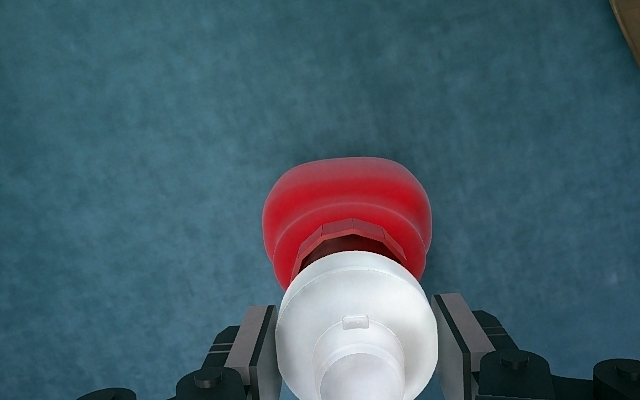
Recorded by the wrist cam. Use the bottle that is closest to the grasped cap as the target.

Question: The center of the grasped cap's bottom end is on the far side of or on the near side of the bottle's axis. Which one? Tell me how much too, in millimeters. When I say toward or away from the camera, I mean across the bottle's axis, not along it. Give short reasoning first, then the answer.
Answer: Leading end at (354, 322), bottle at (351, 289)
Gap along the axis ≈ 9.7 mm
Pushed straight on, it lands at (353, 309)
Its miss has a component of 20.2 px to the far side
Scale that way ≈ 3.28 px/mm
Offset = 20.2 / 3.28 = 6.2 mm
Answer: 6.2 mm to the far side

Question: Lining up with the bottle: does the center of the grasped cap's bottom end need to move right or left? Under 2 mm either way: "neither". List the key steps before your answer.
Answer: Leading end at (354, 322), bottle at (351, 289)
Gap along the axis ≈ 9.7 mm
Pushed straight on, it lands at (353, 309)
Its miss has a component of 0.6 px right
Scale that way ≈ 3.47 px/mm
Offset = 0.6 / 3.47 = 0.2 mm
Answer: neither

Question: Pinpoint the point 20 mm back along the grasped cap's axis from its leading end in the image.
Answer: (357, 357)

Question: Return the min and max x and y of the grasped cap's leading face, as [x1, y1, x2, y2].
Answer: [279, 250, 430, 391]

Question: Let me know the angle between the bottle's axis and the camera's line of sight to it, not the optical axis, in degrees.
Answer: 20

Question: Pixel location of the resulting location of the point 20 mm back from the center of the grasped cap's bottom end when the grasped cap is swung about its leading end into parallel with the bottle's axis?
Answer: (357, 356)

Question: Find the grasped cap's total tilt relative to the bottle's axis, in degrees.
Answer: 1
